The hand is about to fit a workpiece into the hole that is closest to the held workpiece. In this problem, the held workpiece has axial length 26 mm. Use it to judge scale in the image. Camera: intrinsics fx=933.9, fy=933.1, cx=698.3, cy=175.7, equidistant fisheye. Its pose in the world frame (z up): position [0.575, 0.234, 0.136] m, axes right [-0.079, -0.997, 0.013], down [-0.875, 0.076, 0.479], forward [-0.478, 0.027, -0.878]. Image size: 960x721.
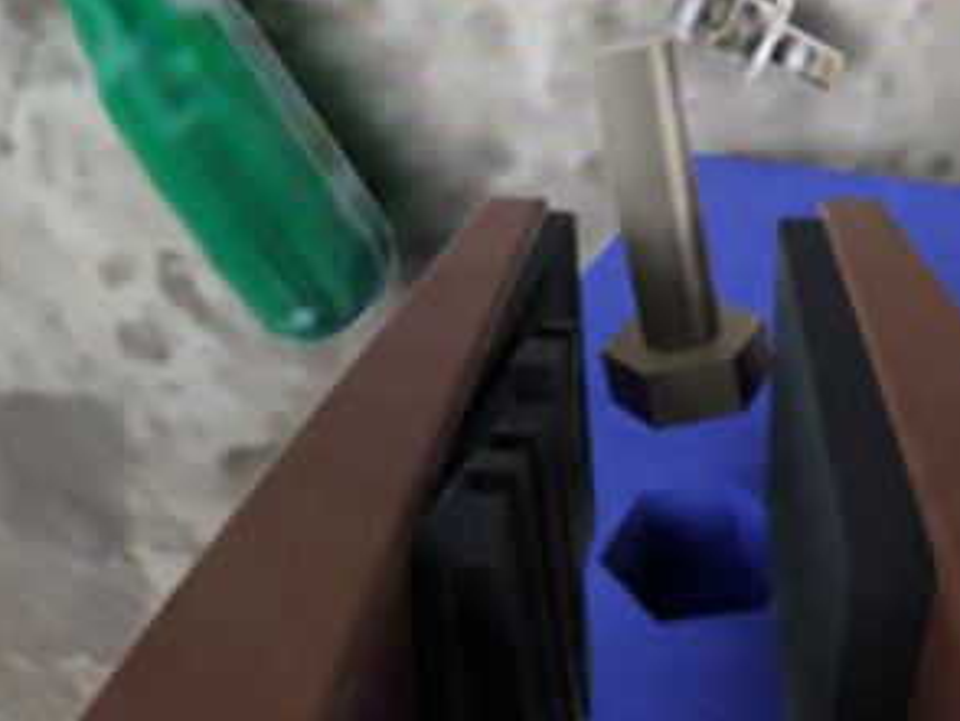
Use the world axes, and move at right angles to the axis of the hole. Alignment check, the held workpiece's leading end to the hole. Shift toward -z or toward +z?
-z
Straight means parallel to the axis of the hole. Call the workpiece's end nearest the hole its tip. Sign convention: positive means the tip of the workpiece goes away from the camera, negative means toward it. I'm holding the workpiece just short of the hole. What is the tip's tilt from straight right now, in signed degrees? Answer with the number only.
-13
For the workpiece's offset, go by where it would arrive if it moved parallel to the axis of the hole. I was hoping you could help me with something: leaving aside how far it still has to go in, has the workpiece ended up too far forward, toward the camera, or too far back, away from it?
forward
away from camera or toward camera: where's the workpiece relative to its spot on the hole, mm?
toward camera, 2 mm
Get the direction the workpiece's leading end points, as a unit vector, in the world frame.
[-0.97, -0.08, 0.22]
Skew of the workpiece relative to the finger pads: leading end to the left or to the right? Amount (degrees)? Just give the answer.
right, 10°
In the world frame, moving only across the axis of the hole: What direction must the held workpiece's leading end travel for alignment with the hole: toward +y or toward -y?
+y
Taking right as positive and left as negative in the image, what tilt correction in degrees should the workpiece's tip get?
-4°
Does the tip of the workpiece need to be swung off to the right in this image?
No.
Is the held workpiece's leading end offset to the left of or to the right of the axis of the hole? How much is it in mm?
right, 1 mm
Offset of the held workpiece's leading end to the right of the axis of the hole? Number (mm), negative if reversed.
1
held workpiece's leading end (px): (692, 386)
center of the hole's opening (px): (698, 548)
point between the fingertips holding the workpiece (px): (682, 373)
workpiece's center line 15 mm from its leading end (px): (656, 199)
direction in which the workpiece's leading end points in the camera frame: [0.16, 0.95, 0.27]
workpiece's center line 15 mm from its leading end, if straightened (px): (673, 217)
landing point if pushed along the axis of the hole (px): (713, 566)
